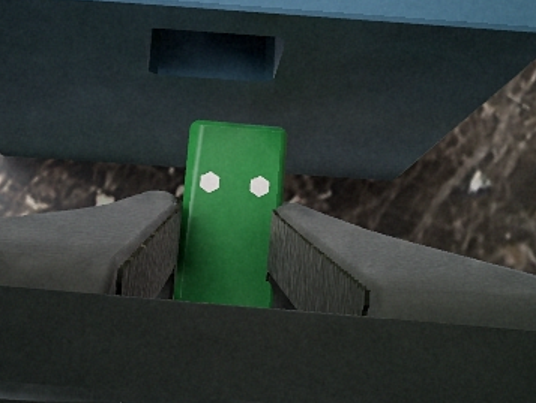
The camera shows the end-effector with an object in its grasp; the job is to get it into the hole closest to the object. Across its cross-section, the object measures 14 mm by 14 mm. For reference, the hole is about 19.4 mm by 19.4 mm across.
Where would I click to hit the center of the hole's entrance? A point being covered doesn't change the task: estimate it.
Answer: x=213, y=57
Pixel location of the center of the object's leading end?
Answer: x=237, y=133
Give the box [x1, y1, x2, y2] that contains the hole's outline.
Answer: [142, 27, 287, 82]
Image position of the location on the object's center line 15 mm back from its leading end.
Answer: x=229, y=232
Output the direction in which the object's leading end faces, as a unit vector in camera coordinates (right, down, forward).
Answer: [0.08, -0.97, 0.25]
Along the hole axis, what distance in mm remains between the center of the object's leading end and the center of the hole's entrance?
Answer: 9 mm
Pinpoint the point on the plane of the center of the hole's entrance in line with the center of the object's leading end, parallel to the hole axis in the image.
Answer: x=240, y=75
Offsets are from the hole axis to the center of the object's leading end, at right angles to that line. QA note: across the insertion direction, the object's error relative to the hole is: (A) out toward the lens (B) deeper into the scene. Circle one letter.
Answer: B
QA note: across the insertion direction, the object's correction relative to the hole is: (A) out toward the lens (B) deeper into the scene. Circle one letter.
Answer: A
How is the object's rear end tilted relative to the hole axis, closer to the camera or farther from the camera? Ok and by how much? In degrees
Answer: 2° farther
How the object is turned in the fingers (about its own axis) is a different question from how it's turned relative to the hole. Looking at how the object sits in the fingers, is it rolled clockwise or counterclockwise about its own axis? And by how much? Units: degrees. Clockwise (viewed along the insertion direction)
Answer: 0°
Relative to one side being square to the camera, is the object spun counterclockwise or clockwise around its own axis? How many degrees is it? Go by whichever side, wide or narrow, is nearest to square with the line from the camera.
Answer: 1° clockwise
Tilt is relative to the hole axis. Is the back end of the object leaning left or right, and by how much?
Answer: Left, 2°
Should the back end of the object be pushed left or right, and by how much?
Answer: Right, 2°
